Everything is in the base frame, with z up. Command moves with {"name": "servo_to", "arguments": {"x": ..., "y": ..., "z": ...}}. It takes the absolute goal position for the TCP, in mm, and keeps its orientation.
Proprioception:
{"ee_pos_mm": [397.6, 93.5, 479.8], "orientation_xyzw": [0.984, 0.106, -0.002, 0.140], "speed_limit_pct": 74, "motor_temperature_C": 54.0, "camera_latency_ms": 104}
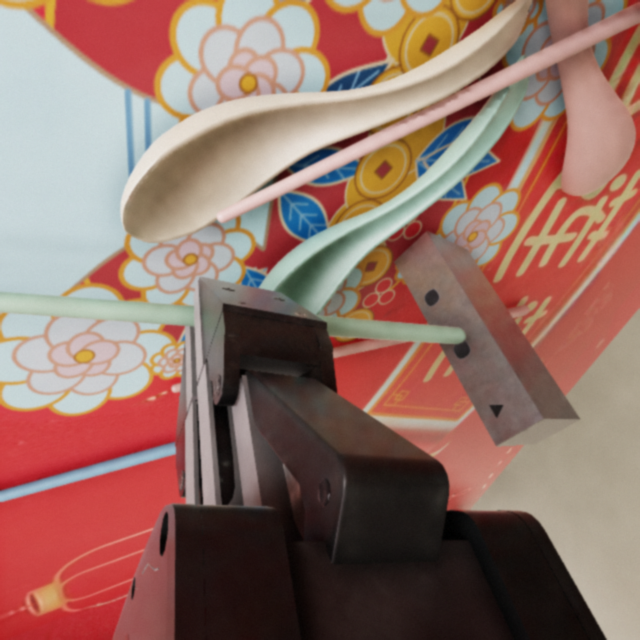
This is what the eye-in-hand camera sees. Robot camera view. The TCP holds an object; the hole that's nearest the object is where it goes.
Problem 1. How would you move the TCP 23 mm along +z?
{"name": "servo_to", "arguments": {"x": 397.6, "y": 93.5, "z": 502.8}}
